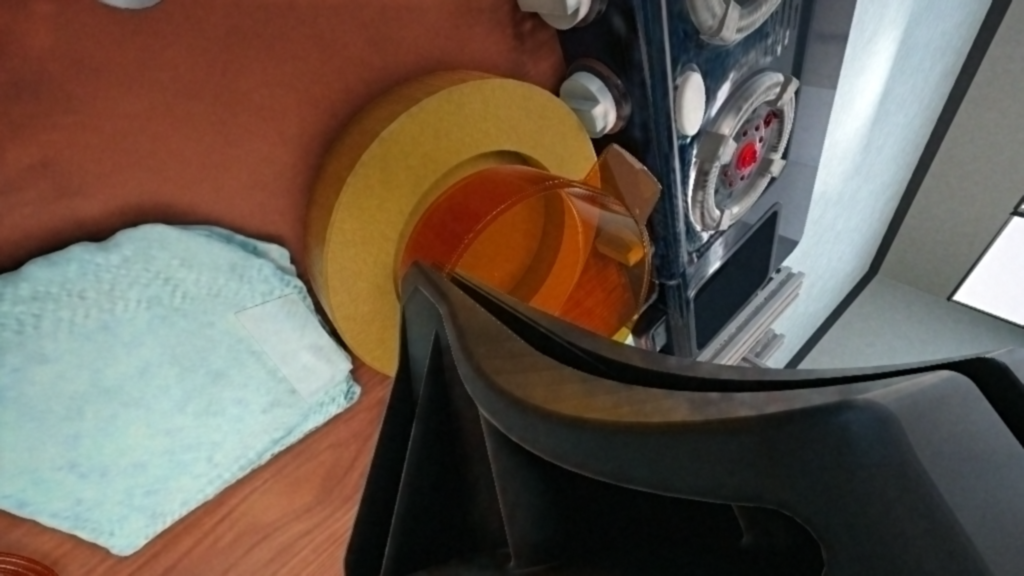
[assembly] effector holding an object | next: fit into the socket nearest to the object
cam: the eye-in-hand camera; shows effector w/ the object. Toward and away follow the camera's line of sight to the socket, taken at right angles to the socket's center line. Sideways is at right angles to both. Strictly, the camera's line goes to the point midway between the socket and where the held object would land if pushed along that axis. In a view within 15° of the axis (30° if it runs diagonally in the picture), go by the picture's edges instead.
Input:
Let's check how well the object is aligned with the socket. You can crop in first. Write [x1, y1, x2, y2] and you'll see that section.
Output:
[250, 0, 680, 430]
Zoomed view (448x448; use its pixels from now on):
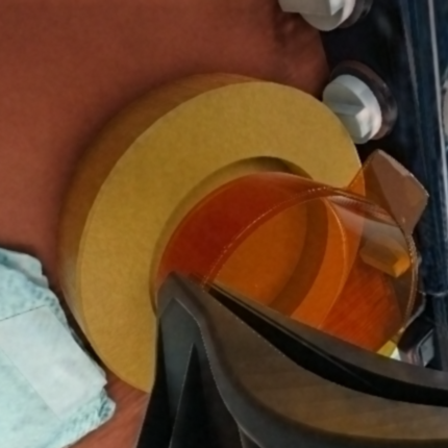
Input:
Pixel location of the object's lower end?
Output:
(261, 281)
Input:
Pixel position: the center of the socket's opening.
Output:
(249, 264)
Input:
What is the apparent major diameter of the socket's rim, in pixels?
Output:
214
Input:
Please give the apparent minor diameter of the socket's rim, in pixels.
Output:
157
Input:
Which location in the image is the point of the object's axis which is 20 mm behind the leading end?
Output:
(288, 302)
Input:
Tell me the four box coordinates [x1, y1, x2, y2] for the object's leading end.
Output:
[154, 171, 346, 373]
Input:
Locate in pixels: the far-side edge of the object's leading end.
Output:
(320, 325)
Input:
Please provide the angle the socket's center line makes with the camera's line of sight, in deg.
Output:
43.8
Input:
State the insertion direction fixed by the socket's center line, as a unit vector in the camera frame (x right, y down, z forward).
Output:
[-0.60, -0.47, 0.65]
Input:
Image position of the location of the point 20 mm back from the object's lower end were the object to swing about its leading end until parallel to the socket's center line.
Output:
(293, 306)
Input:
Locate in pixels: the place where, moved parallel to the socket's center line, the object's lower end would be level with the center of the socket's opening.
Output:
(240, 265)
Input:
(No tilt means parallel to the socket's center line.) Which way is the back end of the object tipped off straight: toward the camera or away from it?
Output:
The back end is tipped toward the camera.
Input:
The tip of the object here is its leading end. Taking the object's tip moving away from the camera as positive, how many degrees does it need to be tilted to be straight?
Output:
-9.2°
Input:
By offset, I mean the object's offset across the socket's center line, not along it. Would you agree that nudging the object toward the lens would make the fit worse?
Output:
Yes
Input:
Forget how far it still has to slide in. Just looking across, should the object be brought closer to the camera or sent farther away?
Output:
farther away
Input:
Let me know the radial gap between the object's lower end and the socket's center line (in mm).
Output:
5
